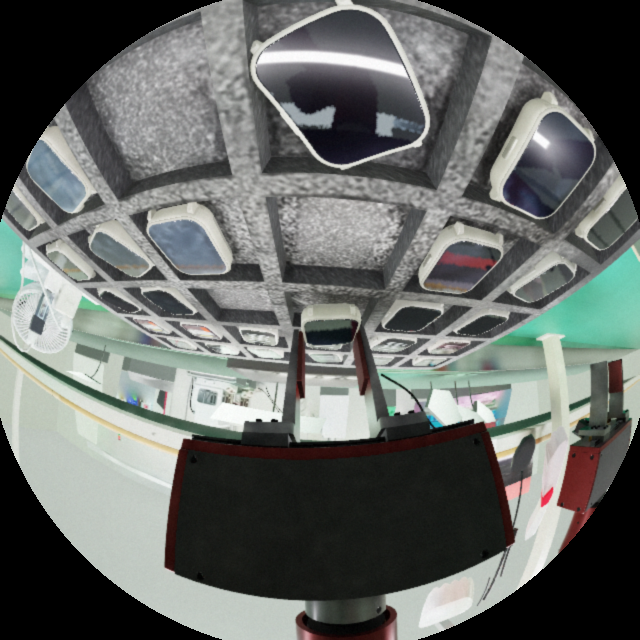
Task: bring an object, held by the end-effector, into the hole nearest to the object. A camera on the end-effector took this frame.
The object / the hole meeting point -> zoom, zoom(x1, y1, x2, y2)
zoom(260, 250, 420, 410)
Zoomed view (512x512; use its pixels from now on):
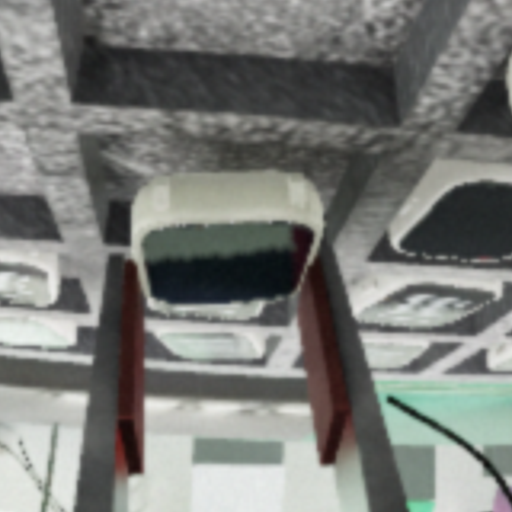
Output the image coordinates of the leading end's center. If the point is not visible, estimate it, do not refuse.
[223, 217]
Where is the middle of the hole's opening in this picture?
[221, 205]
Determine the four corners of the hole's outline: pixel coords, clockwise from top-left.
[74, 131], [385, 152], [327, 259], [101, 244]
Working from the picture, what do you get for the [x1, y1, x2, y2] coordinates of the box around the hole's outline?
[74, 131, 385, 259]
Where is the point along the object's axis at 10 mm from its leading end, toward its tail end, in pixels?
[225, 258]
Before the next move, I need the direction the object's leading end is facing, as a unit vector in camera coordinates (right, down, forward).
[-0.03, -0.90, 0.44]
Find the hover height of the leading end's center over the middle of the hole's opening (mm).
2.6
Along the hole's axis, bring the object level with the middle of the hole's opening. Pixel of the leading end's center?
[223, 206]
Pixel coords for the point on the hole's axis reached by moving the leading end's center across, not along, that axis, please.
[221, 216]
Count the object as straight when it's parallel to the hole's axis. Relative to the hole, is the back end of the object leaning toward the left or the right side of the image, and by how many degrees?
Toward the right side, 5 degrees
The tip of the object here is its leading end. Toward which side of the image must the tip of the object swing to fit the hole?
Right
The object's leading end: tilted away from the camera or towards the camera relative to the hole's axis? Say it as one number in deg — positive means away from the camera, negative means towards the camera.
3
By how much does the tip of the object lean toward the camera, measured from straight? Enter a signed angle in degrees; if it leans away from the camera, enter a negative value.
-3°
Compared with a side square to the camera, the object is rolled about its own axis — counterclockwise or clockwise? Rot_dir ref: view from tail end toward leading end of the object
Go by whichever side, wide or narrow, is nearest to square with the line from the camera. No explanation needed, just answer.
clockwise
